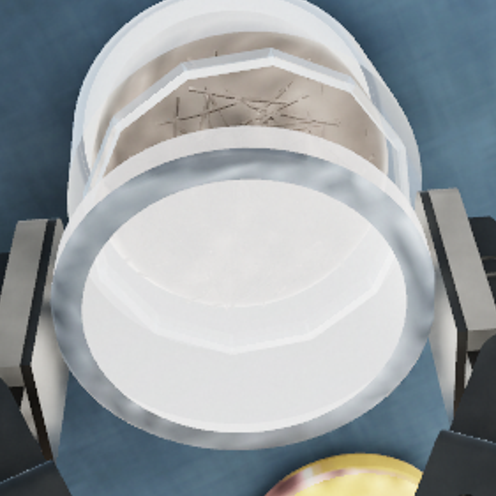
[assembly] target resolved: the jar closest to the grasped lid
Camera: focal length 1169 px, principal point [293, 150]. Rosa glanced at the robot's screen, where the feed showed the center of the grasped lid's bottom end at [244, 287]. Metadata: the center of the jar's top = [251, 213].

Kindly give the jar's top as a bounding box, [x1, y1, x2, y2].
[82, 56, 412, 354]

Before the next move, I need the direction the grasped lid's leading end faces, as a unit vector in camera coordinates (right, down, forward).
[-0.07, -0.52, 0.85]

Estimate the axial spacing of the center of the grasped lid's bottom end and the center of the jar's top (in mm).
6 mm

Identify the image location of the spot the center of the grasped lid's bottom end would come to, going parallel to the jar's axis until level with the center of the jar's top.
[240, 268]

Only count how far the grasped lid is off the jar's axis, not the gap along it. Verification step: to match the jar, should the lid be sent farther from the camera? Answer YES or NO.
NO

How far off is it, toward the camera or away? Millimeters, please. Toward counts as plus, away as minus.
-10 mm

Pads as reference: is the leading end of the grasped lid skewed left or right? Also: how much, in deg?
0°

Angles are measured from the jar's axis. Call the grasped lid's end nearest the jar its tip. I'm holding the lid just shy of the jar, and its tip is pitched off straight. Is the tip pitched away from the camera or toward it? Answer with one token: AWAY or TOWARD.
TOWARD

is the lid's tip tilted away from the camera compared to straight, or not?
no
